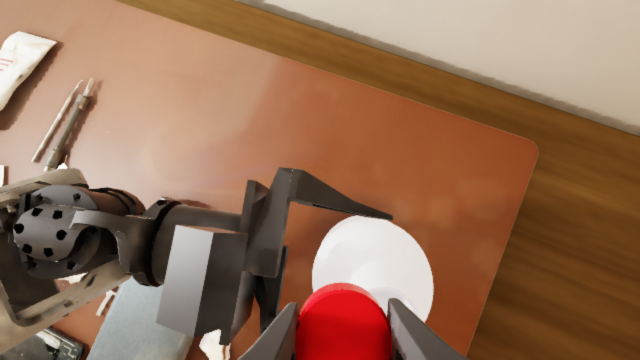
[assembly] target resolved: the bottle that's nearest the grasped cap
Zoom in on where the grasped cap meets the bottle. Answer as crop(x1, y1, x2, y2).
crop(200, 70, 490, 360)
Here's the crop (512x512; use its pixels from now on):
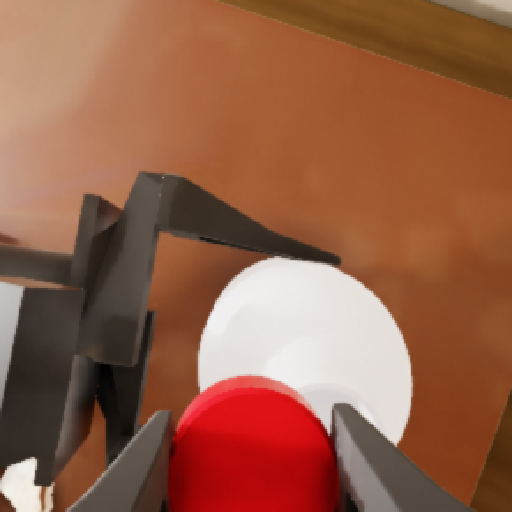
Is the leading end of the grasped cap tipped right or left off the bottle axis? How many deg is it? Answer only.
left, 4°
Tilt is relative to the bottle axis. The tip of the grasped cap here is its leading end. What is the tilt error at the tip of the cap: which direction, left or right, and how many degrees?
Left, 4°
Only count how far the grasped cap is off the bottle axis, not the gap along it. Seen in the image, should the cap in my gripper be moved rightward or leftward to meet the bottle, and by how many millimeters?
Rightward, 15.4 mm
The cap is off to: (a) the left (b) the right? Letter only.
a
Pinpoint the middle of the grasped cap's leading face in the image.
(250, 456)
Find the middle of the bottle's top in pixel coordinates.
(326, 444)
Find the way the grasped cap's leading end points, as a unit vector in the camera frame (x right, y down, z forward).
[0.03, 0.17, 0.98]
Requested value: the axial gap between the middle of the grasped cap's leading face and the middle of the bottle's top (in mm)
6.0 mm
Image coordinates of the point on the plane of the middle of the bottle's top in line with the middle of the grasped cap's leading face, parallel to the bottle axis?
(251, 447)
